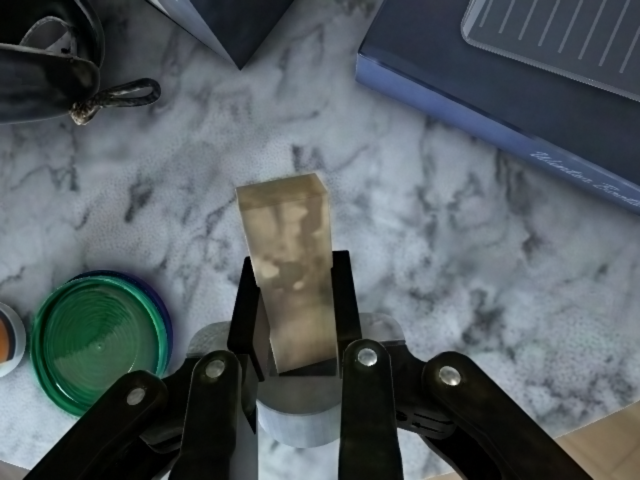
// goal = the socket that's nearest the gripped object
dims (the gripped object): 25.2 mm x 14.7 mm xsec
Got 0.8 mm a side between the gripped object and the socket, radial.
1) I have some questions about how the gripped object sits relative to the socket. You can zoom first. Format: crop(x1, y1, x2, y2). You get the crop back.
crop(100, 80, 420, 400)
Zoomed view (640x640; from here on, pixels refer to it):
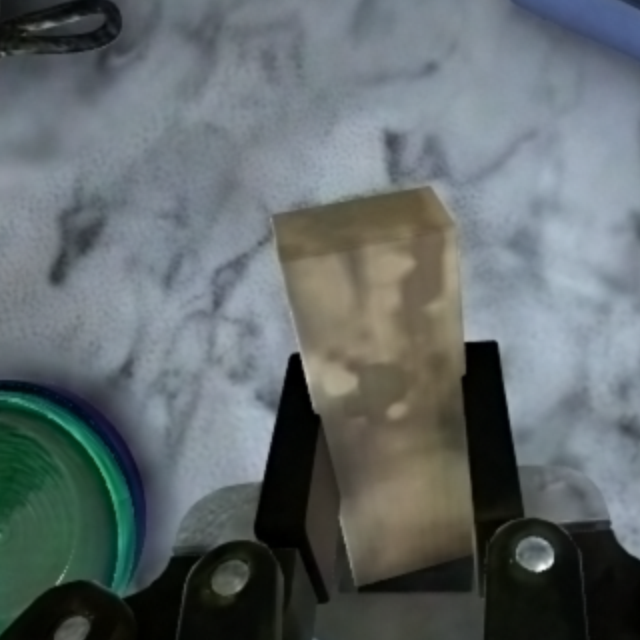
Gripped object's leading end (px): (409, 541)
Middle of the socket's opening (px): (408, 559)
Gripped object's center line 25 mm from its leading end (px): (397, 458)
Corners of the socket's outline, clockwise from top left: (351, 529), (474, 528), (472, 592), (337, 593)
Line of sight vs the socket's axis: 41°
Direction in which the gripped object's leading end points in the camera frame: [0.07, 0.81, 0.59]
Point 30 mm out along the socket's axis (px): (389, 448)
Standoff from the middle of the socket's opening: 1.8 mm
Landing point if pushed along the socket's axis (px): (410, 547)
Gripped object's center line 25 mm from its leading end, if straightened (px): (394, 450)
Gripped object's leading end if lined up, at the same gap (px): (407, 553)
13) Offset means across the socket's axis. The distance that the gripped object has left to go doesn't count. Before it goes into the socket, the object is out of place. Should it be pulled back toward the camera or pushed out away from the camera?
Pulled back
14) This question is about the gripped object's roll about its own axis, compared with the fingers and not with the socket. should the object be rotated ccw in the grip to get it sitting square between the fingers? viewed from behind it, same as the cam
no
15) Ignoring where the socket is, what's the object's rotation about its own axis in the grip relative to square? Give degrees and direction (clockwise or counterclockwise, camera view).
14° counterclockwise
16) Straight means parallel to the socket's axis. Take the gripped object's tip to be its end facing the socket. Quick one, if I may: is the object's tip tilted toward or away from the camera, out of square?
Away
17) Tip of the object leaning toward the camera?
No
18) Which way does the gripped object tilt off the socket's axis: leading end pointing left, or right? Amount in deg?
1° left
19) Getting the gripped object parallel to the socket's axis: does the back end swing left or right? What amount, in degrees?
1° left
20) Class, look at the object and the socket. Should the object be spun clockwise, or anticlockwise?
clockwise
